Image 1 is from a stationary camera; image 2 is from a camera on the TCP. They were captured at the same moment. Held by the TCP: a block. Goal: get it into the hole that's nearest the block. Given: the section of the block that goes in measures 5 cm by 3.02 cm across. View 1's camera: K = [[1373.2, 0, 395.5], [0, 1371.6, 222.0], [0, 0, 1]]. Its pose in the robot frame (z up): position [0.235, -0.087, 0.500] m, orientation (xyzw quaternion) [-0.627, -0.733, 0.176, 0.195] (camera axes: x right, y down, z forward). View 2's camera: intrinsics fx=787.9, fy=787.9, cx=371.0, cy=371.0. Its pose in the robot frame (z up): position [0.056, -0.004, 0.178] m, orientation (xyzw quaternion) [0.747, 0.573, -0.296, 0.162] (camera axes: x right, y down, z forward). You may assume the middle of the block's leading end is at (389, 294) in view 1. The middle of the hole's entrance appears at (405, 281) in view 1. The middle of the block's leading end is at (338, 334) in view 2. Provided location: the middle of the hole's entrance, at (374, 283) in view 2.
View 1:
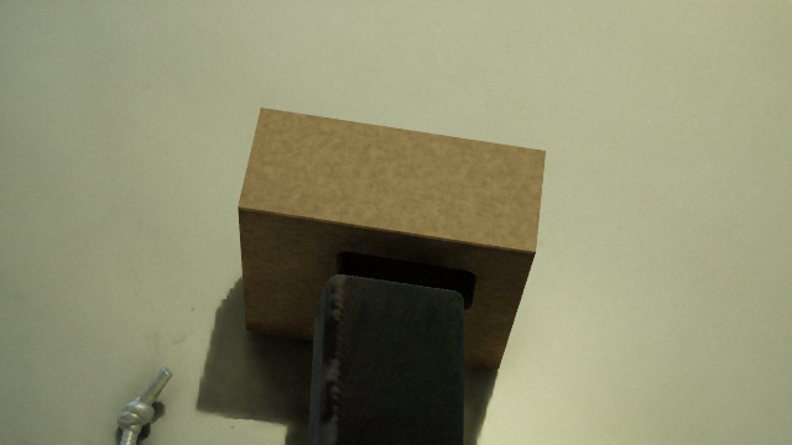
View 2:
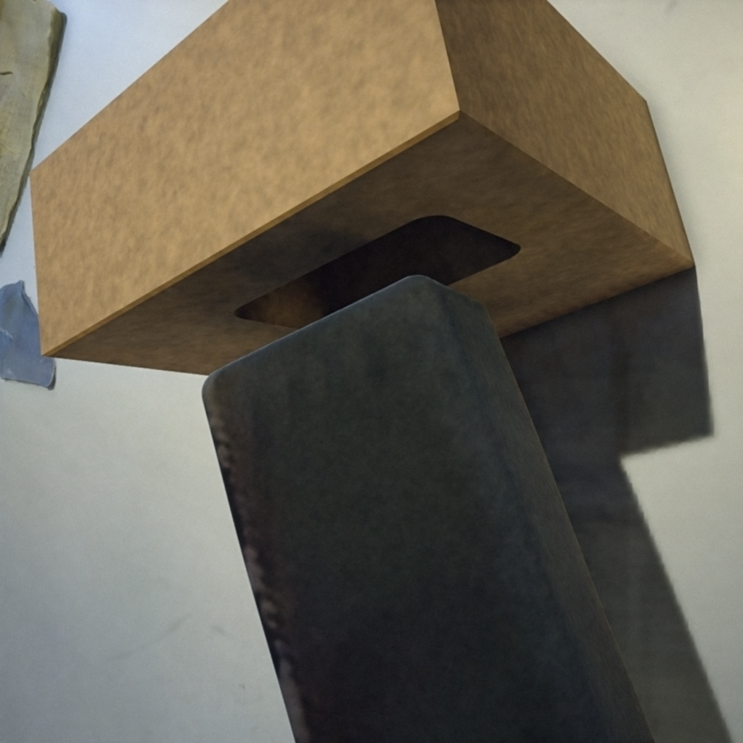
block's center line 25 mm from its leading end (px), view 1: (387, 360)
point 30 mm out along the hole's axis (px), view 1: (393, 356)
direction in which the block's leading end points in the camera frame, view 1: [0.02, -0.90, 0.44]
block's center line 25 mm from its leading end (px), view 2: (379, 462)
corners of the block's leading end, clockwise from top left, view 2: (195, 375), (415, 261), (475, 294), (280, 388)
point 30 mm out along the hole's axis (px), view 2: (402, 435)
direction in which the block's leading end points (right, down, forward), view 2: [-0.30, -0.92, 0.27]
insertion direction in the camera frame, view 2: [-0.17, -0.95, 0.26]
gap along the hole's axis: 10 mm
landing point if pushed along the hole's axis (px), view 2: (330, 285)
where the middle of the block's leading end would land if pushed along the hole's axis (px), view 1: (392, 270)
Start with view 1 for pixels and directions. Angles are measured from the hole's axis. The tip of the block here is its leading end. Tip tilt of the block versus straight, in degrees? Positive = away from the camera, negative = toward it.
-4°
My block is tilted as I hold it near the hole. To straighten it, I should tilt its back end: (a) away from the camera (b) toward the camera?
b
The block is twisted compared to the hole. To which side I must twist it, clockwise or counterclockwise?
Counterclockwise
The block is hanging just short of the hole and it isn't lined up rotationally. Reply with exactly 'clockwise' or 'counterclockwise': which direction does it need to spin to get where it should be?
counterclockwise
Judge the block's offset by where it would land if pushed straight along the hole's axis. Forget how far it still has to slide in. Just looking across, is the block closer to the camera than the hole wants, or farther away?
closer
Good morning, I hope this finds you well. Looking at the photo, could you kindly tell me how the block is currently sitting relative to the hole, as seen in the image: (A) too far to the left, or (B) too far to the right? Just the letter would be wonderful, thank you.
A
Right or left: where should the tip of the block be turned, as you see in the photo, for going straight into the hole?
right
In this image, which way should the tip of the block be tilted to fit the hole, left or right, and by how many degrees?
Right, 7 degrees
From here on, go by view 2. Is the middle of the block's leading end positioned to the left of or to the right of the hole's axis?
left
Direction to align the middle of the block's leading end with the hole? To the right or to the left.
right
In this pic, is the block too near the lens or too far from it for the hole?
Too near
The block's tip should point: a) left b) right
b
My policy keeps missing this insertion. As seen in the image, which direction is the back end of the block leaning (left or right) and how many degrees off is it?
Right, 8 degrees
